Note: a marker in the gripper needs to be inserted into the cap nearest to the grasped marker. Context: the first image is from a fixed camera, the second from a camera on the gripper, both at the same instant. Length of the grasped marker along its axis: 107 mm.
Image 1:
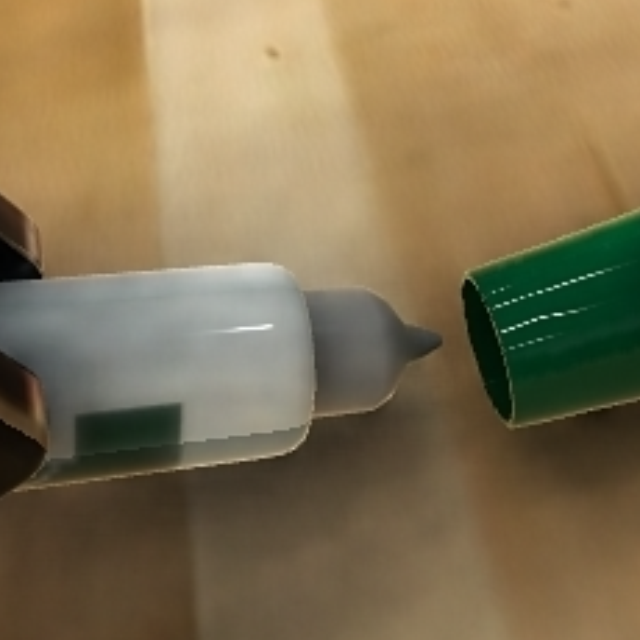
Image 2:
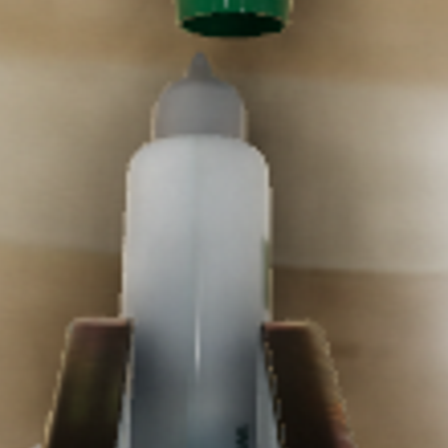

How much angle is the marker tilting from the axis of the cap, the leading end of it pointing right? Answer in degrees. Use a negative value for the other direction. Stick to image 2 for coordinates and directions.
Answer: -1
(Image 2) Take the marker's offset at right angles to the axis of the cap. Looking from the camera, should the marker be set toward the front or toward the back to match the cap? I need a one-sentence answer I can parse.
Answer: It should be set toward the front.
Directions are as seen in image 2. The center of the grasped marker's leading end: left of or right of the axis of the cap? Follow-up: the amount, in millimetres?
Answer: 4.3 mm left
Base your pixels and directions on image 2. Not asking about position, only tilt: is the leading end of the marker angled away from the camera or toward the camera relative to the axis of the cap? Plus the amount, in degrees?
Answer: 15 degrees away
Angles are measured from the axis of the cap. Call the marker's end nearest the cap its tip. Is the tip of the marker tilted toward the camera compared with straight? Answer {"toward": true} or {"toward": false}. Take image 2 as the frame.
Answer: {"toward": false}
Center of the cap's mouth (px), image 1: (486, 349)
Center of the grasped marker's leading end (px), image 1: (440, 339)
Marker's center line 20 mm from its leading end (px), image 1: (241, 360)
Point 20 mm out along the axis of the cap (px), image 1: (282, 408)
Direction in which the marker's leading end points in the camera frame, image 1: [0.94, -0.02, 0.33]
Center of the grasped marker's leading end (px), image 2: (199, 53)
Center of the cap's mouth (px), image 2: (232, 25)
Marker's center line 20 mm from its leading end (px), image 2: (197, 194)
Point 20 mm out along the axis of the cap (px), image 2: (231, 176)
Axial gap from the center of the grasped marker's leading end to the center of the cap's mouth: 3.3 mm
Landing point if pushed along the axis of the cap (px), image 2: (200, 29)
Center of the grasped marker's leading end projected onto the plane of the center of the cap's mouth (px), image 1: (472, 330)
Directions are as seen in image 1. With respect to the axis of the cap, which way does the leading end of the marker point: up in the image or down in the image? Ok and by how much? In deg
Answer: 9 degrees down
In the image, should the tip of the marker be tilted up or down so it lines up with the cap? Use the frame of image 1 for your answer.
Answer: up
